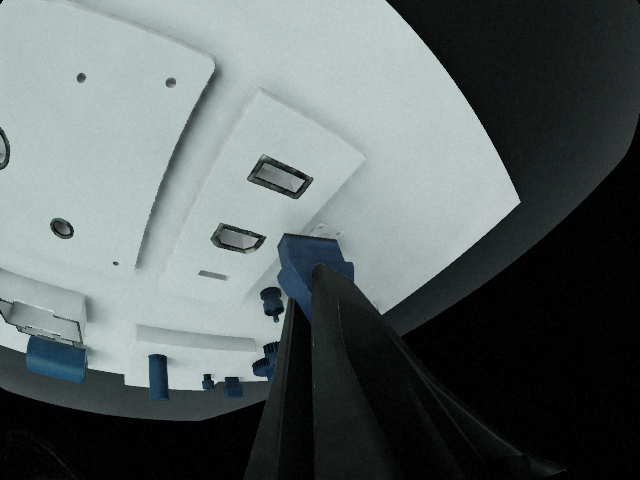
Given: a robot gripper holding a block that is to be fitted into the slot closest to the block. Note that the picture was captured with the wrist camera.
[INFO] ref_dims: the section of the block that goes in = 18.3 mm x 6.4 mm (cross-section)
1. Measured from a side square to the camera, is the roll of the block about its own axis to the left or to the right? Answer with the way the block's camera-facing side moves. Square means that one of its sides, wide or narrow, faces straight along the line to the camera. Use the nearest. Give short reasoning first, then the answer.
Across its leading end, its midline runs from (280, 239) to (331, 245)
Square to the camera, that would run from (279, 251) to (335, 234)
So it's rolled about 36° to the right
So: Right
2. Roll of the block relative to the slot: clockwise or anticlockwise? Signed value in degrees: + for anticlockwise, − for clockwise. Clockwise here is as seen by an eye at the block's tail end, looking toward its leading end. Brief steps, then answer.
Across its leading end, its midline runs from (280, 239) to (331, 245)
Matched to the slot, that would run from (283, 235) to (328, 249)
So it's rolled about 12° anticlockwise
So: 12
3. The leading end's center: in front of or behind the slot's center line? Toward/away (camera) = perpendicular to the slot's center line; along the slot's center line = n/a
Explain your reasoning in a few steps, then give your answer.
Leading end at (307, 242), slot at (281, 179)
Gap along the axis ≈ 30.5 mm
Pushed straight in, it lands at (288, 184)
Its miss has a component of 6.9 px away from the viewer
Scale that way ≈ 2.04 px/mm
Offset = 6.9 / 2.04 = 3.4 mm
So: Behind
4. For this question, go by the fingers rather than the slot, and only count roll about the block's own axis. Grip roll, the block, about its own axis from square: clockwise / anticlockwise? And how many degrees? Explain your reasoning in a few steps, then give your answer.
Across its leading end, its midline runs from (280, 239) to (331, 245)
Square in the fingers, that would run from (283, 235) to (328, 249)
So it's rolled about 12° anticlockwise
So: 12° anticlockwise
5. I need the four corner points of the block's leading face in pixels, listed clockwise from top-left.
(284, 232), (336, 239), (327, 251), (276, 246)
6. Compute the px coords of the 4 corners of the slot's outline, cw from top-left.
(264, 162), (306, 181), (295, 194), (254, 177)
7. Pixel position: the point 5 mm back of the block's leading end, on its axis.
(311, 255)
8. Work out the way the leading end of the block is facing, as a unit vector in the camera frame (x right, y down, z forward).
[-0.26, -0.76, 0.60]
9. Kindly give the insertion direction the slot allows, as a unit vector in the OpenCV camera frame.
[-0.27, -0.74, 0.62]
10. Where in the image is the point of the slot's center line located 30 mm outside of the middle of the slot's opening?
(298, 237)
